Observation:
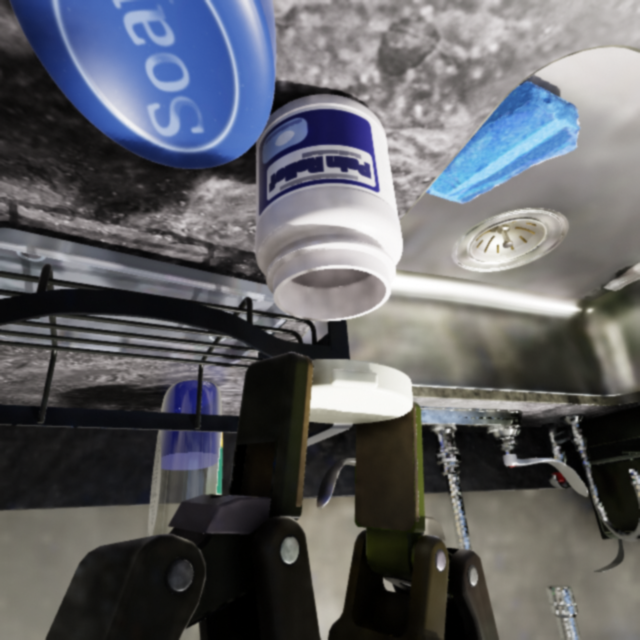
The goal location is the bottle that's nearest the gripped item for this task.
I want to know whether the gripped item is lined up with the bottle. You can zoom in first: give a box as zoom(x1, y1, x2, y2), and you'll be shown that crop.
zoom(220, 240, 470, 490)
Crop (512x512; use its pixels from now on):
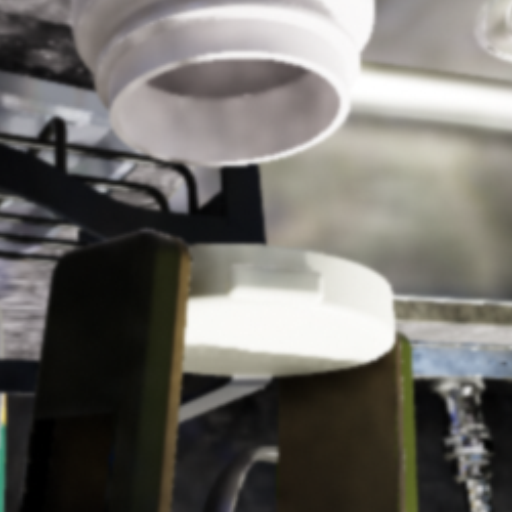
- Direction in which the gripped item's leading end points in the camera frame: [0.03, -0.91, 0.41]
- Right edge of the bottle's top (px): (351, 106)
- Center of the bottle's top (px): (229, 116)
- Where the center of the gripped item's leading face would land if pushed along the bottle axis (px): (226, 124)
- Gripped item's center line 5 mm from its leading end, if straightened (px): (242, 327)
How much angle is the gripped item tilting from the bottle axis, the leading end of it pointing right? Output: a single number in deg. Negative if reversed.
5
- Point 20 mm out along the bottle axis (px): (239, 237)
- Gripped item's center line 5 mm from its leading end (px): (238, 327)
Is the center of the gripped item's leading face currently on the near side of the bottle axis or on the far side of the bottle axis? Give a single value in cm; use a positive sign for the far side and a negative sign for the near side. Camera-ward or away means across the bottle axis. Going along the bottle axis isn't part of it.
0.27
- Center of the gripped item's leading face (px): (239, 293)
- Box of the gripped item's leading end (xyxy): [90, 242, 390, 330]
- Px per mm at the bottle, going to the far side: 3.0
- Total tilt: 5°
